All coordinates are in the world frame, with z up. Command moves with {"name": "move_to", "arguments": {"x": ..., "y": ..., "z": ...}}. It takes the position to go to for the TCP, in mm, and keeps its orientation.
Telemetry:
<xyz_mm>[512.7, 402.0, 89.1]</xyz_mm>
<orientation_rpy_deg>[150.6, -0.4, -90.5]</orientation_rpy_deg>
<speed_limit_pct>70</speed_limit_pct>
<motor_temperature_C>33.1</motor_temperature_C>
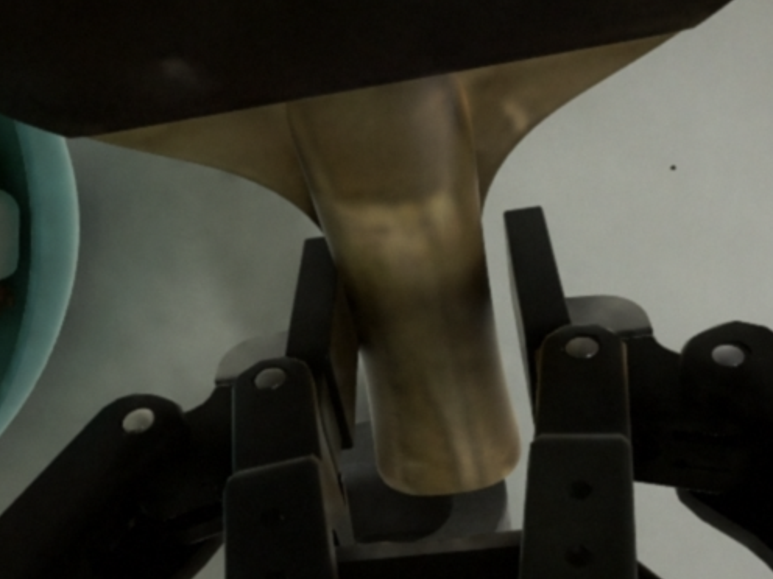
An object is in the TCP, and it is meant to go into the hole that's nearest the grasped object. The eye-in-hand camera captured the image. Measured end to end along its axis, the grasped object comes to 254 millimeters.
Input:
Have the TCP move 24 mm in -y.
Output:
{"name": "move_to", "arguments": {"x": 512.7, "y": 378.0, "z": 89.1}}
